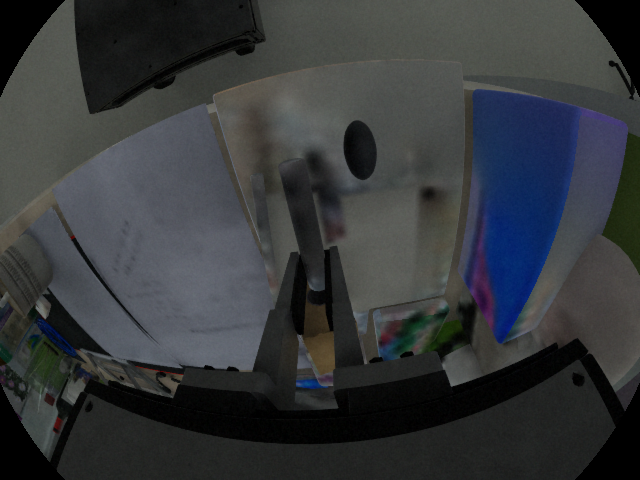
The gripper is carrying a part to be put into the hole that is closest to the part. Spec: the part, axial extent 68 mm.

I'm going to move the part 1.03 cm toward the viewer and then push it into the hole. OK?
No. That move goes the wrong way. Swing the part's back end 3° toward the viewer, pivoting on its leading end. Move the part 1.03 cm away from the viewer. Then push it straight in.
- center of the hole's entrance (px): [320, 294]
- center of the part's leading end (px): [319, 284]
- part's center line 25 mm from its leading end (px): [310, 246]
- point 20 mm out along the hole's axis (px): [313, 271]
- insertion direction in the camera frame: [0.19, 0.81, 0.55]
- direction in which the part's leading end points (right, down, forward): [0.18, 0.85, 0.50]
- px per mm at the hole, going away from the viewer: 1.1
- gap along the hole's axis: 1.82 cm
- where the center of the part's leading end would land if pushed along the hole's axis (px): [325, 306]
